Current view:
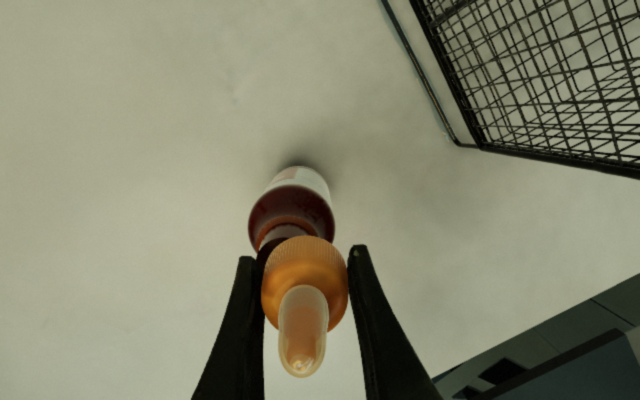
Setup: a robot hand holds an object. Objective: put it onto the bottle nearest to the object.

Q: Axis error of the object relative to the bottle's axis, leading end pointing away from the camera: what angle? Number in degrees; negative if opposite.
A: -1
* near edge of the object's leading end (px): (311,235)

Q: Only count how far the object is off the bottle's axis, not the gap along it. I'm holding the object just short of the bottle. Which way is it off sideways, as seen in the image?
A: Right.

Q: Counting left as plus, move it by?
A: 9.0 mm
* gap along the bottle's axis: 6.9 mm
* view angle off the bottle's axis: 25°
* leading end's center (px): (305,273)
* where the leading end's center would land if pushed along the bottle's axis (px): (306,266)
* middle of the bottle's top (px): (284,265)
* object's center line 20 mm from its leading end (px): (304,300)

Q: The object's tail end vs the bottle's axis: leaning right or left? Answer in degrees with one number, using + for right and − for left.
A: 0
